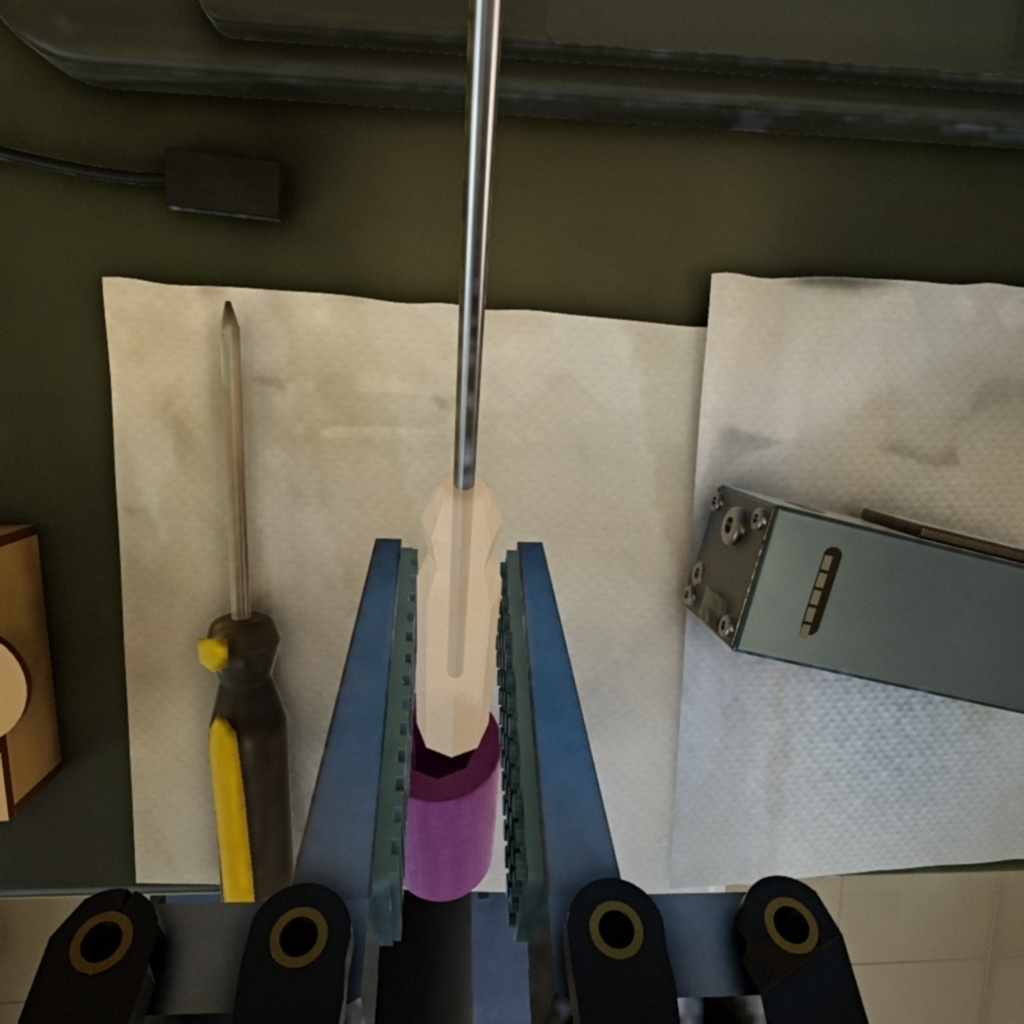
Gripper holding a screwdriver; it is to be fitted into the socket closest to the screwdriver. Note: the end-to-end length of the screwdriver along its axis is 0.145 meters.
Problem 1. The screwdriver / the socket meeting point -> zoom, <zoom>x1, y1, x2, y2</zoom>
<zoom>330, 570, 640, 880</zoom>
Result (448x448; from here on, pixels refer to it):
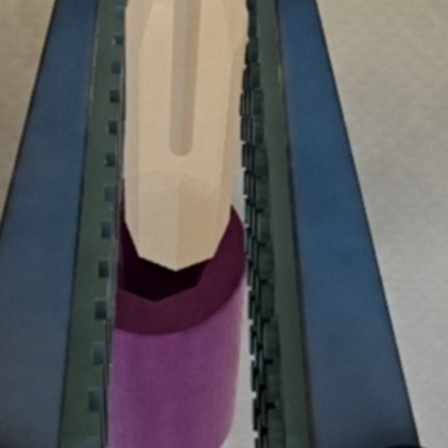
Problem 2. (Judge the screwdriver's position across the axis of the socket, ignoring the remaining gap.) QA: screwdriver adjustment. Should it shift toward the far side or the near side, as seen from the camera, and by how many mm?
Far side, 0.7 mm
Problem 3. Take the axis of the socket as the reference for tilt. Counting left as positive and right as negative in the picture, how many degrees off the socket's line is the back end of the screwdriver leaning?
-2°
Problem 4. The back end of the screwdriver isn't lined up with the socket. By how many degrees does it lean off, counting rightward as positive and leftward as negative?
+2°
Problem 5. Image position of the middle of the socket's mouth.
(157, 248)
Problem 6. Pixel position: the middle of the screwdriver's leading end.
(176, 227)
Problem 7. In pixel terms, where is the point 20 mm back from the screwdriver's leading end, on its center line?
(180, 155)
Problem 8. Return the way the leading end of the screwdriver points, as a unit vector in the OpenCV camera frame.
[-0.08, 0.72, 0.69]
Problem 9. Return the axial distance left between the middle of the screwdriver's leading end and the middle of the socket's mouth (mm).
7.4
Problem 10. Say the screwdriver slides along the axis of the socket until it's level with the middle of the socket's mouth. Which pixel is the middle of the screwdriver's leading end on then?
(177, 251)
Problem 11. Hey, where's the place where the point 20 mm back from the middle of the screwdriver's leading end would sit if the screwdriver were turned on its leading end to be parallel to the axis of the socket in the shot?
(176, 155)
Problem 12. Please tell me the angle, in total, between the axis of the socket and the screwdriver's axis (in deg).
2
